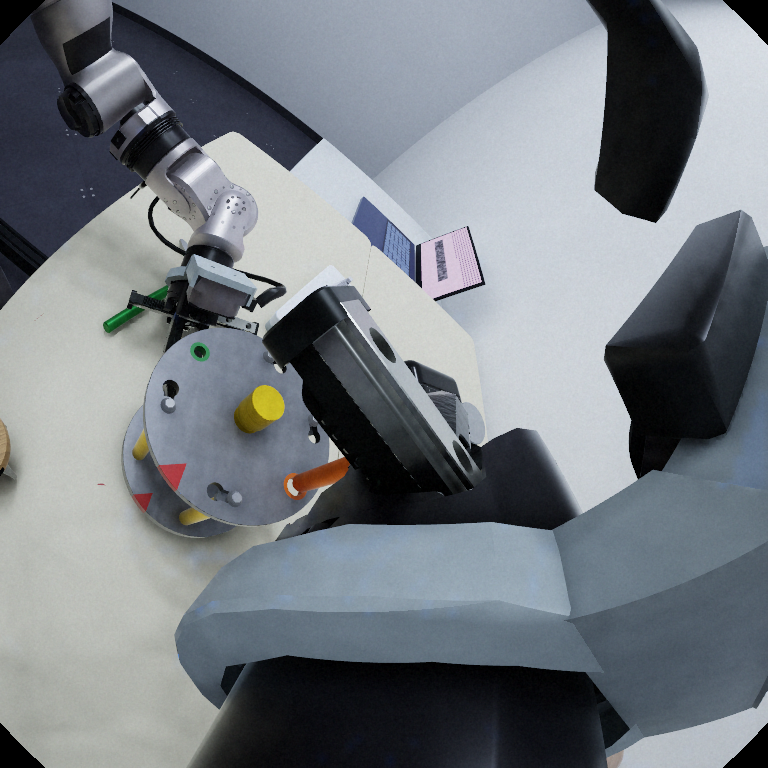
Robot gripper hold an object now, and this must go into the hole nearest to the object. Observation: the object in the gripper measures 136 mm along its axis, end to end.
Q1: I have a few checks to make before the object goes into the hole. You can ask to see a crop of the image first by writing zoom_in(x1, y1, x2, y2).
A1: zoom_in(250, 430, 350, 530)
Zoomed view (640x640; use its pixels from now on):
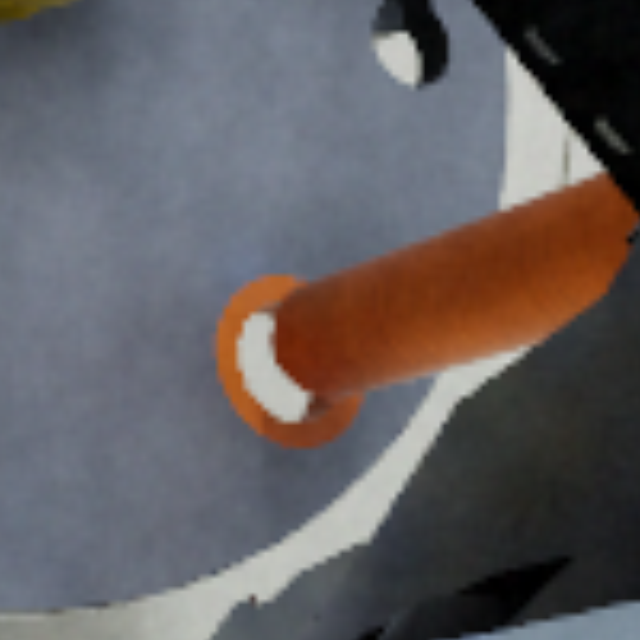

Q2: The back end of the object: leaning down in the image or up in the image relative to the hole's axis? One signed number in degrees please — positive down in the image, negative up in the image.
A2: 2

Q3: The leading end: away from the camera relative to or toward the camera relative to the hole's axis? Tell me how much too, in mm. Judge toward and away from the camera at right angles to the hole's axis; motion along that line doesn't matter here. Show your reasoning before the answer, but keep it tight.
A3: Leading end at [308, 345], hole at [291, 361]
Gap along the axis ≈ 3.2 mm
Pushed straight in, it lands at [291, 351]
Its miss has a component of 3.2 px away from the camera
Scale that way ≈ 7.94 px/mm
Offset = 3.2 / 7.94 = 0.4 mm
Final answer: 0.4 mm away

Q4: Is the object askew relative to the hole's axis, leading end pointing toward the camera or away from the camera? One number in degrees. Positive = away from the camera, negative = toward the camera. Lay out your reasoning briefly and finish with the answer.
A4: If it were straight, the object would be seen about 36° from end-on
It's seen about 28° from end-on
Its back end leans 36 - 28 = 8° toward the camera, so its leading end points away from the camera
Final answer: 8
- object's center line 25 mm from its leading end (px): [430, 306]
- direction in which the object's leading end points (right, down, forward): [-0.64, 0.37, 0.68]
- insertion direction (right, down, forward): [-0.72, 0.41, 0.56]
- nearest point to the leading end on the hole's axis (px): [309, 354]
